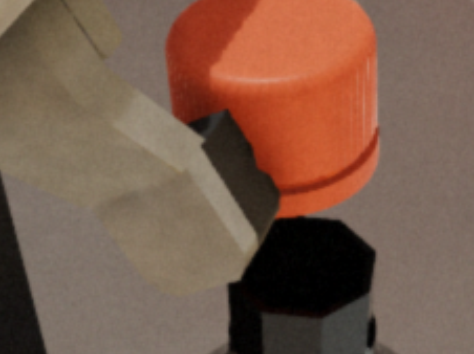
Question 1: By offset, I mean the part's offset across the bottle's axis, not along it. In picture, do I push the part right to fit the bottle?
Yes
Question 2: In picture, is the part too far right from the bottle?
No
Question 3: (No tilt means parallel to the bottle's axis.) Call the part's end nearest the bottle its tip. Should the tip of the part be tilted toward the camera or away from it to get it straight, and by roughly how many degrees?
Away from the camera, 3°
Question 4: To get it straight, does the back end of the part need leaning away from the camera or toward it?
Toward the camera
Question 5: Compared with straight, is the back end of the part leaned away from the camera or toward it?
Away from the camera
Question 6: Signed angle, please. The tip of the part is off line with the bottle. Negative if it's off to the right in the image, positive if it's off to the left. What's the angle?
-2°
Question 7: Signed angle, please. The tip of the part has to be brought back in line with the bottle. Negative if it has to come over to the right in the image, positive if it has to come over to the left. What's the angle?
2°
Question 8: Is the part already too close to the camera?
No
